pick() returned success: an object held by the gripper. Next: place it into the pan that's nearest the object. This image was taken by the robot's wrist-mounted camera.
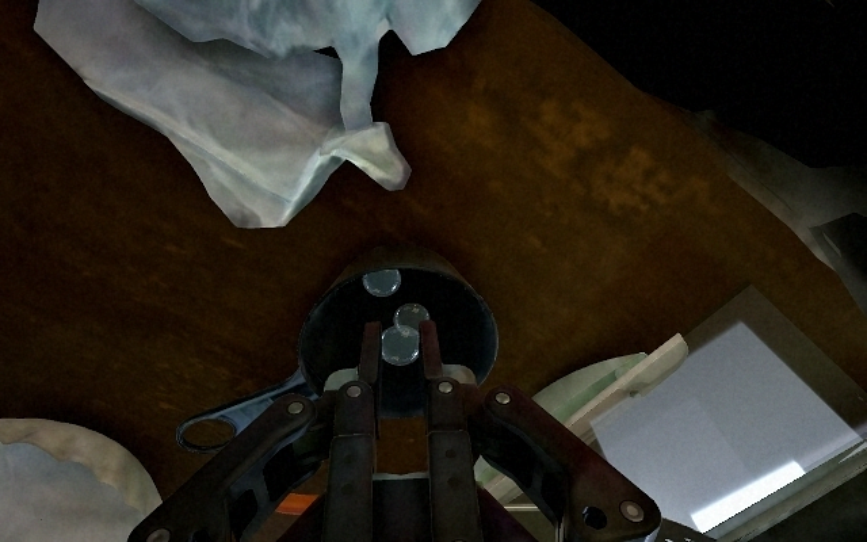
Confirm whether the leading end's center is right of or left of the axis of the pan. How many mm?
Right, 0.6 mm

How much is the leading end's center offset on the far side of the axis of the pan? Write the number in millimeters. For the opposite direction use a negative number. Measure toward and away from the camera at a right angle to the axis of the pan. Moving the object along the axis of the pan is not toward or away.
-10.1

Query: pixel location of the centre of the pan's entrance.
x=398, y=350

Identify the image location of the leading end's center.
x=400, y=340

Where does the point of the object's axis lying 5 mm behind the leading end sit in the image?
x=400, y=347

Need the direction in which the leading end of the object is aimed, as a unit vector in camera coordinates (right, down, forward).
[-0.07, -0.46, 0.88]

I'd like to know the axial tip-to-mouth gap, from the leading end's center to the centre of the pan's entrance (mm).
6.0 mm

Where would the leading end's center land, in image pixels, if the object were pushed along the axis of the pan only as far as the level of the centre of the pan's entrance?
x=400, y=332

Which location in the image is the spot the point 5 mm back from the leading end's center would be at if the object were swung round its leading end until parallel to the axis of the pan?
x=400, y=347
